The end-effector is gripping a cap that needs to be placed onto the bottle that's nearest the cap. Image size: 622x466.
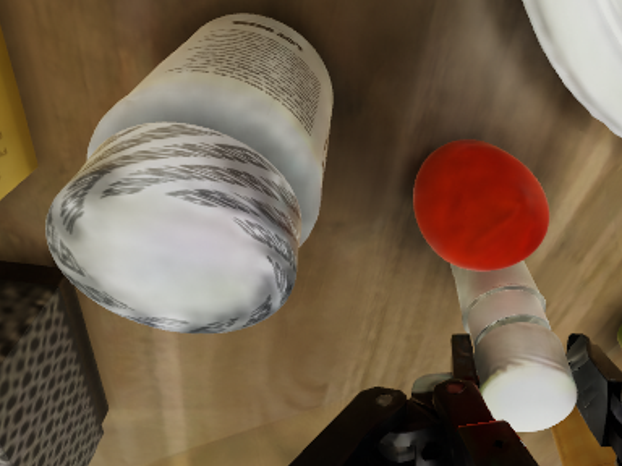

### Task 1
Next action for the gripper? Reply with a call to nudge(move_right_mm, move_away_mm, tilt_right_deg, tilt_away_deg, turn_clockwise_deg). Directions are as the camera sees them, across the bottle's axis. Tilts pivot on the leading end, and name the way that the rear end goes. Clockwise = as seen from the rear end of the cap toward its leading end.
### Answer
nudge(0.1, -1.6, 3, 11, 0)
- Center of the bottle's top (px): (512, 341)
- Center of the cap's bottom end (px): (517, 356)
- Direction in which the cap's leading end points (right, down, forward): [0.01, -0.49, 0.87]
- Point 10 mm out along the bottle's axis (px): (520, 364)
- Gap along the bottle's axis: 6 mm
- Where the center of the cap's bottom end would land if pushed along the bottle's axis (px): (513, 343)
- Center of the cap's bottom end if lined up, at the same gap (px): (517, 354)
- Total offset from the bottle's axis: 2 mm
